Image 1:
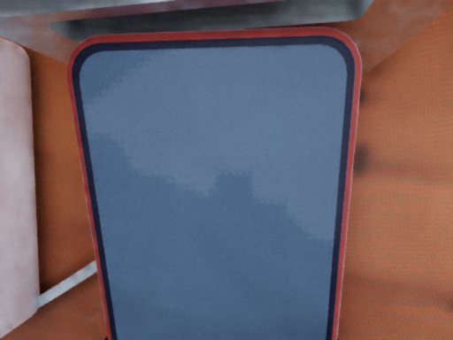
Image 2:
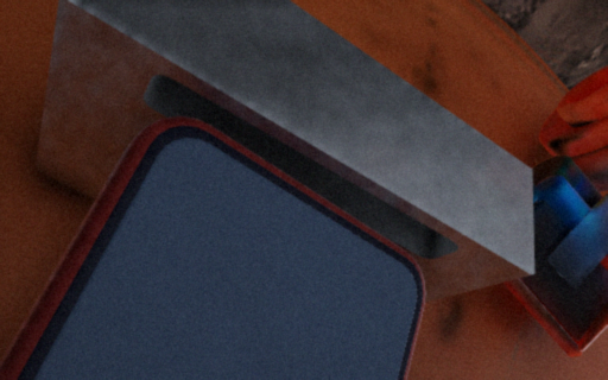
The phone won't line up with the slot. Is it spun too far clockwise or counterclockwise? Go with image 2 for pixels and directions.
It's spun 7° too far clockwise.
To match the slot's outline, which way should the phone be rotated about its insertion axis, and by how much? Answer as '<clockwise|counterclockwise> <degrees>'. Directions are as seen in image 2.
counterclockwise 7
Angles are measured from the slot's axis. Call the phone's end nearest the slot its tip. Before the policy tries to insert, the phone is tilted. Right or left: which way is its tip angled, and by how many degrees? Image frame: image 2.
Right, 4 degrees
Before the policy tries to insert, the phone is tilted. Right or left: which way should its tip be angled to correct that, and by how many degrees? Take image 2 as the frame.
Left, 4 degrees
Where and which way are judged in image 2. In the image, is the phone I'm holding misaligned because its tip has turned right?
Yes
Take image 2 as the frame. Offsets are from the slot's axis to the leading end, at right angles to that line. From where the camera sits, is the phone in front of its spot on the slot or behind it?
behind
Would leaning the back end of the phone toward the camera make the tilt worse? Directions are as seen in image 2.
No
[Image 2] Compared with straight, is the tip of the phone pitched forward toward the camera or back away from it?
The tip is pitched forward toward the camera.
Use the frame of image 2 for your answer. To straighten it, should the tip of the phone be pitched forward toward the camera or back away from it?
The tip should be pitched back away from the camera.
